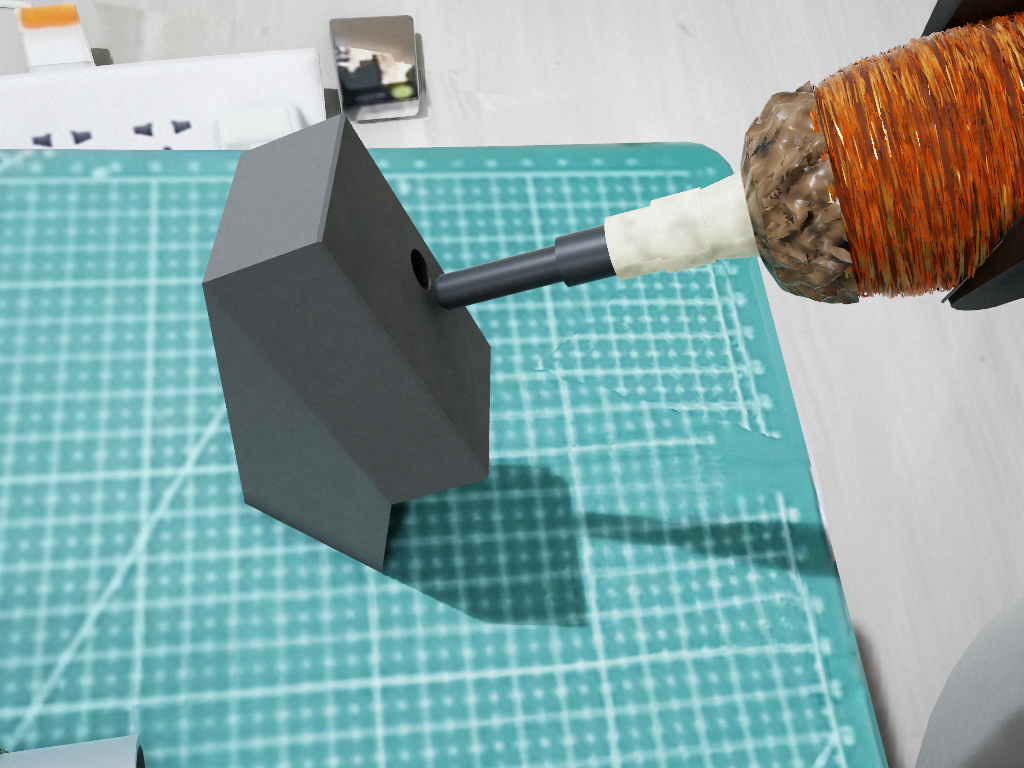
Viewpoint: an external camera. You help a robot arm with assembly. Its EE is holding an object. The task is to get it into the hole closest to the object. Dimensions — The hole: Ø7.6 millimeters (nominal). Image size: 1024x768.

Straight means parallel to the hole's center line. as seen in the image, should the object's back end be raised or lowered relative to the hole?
it should be raised.
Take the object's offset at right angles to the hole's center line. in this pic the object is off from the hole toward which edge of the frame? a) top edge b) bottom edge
b
